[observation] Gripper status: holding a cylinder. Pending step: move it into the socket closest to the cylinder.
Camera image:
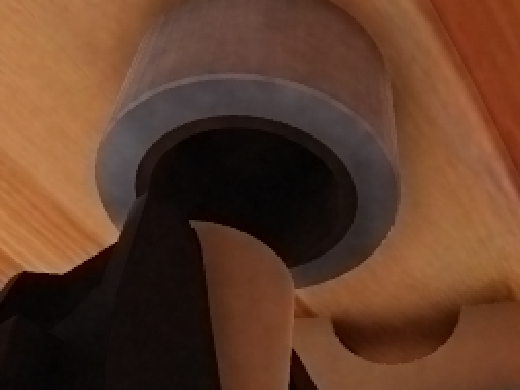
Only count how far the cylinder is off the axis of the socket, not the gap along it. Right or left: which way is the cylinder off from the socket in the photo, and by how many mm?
Left, 4 mm
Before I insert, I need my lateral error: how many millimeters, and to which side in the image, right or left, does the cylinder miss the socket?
4 mm, left
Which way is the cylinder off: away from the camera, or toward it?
away
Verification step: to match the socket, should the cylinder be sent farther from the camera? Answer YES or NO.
NO
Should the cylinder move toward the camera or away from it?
toward
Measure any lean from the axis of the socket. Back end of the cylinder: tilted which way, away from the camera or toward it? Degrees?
Toward the camera, 5.7°
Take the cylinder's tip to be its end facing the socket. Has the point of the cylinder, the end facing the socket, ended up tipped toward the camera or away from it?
Away from it
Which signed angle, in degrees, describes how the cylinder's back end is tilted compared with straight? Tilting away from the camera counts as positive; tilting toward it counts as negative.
-5.7°
